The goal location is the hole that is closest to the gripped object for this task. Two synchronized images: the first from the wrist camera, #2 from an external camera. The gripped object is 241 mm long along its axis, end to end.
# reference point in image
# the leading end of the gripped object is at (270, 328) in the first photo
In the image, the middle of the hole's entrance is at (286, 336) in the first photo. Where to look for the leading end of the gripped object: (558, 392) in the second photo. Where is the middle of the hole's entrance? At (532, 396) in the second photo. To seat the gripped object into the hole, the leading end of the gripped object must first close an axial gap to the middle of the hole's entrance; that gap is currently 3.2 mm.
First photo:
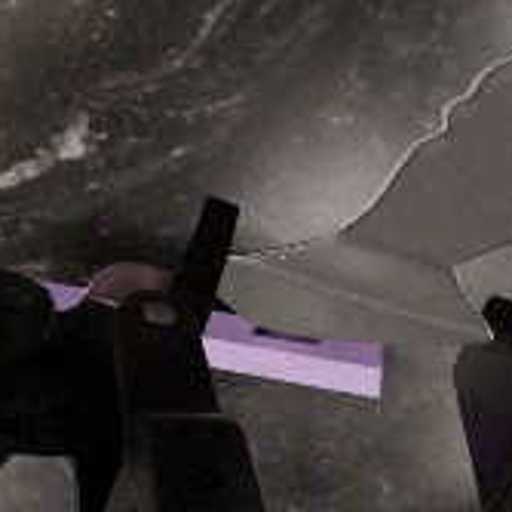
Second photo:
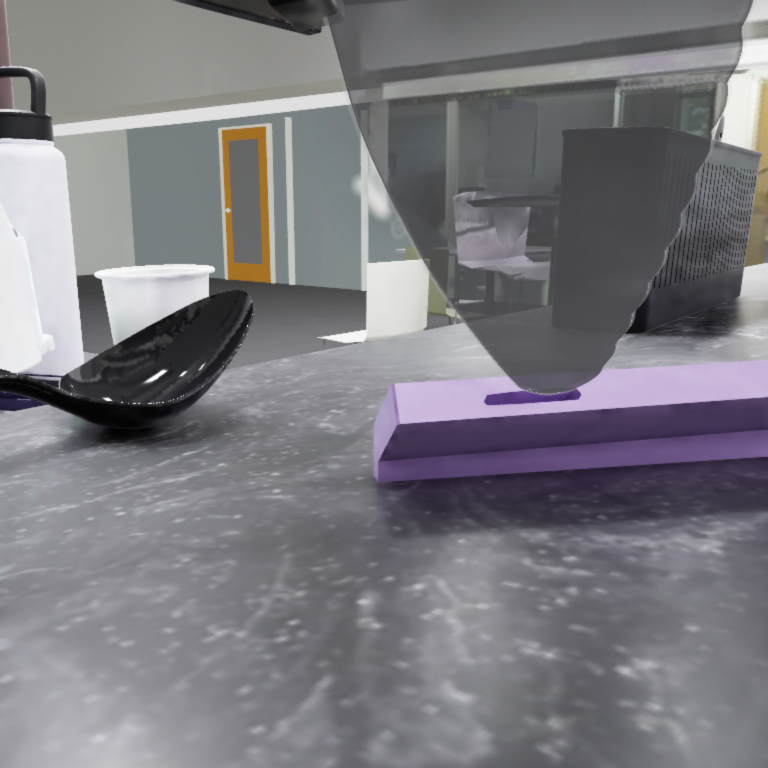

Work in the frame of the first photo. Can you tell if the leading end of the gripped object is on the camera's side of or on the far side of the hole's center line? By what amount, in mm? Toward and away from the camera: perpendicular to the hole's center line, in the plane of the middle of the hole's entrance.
2.7 mm to the far side
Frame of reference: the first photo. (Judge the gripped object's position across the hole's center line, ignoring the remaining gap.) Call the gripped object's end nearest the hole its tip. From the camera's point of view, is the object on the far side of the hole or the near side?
The far side
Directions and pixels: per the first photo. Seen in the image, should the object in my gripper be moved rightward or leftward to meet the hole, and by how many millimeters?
Rightward, 4.5 mm
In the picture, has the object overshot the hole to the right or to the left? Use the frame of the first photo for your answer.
It has overshot to the left.
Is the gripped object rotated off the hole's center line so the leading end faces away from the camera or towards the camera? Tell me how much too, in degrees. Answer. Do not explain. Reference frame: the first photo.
18.8 degrees away
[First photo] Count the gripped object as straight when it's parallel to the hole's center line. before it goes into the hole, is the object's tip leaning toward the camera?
no
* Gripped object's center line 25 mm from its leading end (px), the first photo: (284, 318)
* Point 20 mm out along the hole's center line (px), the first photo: (280, 312)
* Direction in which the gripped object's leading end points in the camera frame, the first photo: [-0.22, 0.38, 0.90]
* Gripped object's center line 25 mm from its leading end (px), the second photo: (557, 332)
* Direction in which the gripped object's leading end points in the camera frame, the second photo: [0.20, 0.50, 0.84]
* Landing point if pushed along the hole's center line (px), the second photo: (554, 397)
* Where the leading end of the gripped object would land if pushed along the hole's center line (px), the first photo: (271, 332)
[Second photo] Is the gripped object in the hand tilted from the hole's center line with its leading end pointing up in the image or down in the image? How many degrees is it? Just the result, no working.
9.0 degrees down
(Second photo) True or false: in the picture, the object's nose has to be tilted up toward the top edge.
True
